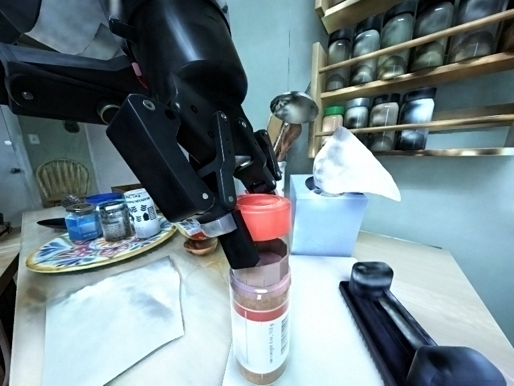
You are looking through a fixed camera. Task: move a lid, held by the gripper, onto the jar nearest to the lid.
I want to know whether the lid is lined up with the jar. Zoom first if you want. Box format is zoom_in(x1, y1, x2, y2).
zoom_in(200, 180, 310, 290)
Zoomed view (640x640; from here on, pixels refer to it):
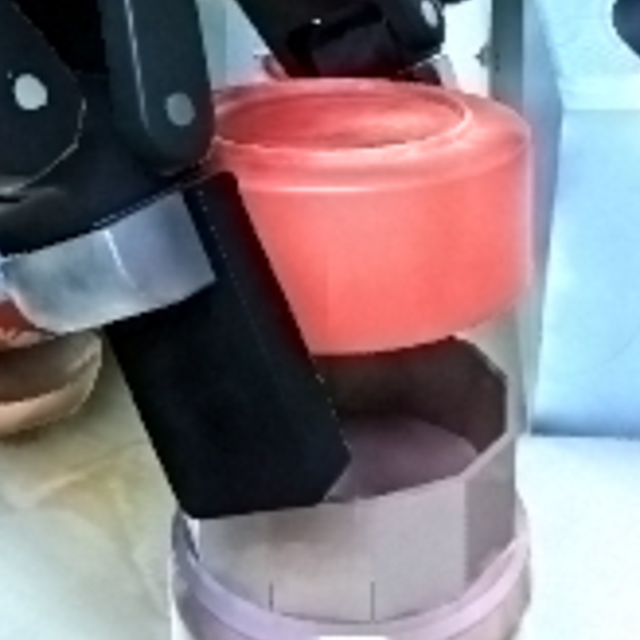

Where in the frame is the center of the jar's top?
(348, 394)

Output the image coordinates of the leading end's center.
(330, 257)

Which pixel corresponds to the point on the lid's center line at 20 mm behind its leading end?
(328, 118)

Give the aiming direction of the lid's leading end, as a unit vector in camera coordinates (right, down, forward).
[0.01, 0.98, 0.22]

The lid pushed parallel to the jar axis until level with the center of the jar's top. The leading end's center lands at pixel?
(332, 391)

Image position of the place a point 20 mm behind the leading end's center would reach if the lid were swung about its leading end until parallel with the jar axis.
(328, 118)

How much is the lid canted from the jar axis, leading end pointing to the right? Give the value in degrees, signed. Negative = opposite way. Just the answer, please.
0

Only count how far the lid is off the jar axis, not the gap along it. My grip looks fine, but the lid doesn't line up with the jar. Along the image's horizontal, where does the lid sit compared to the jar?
To the left of it.

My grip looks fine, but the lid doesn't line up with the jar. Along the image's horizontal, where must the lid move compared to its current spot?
To the right of it.

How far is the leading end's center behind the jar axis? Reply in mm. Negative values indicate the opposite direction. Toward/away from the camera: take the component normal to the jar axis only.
1

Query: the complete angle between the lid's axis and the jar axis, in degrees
1 deg
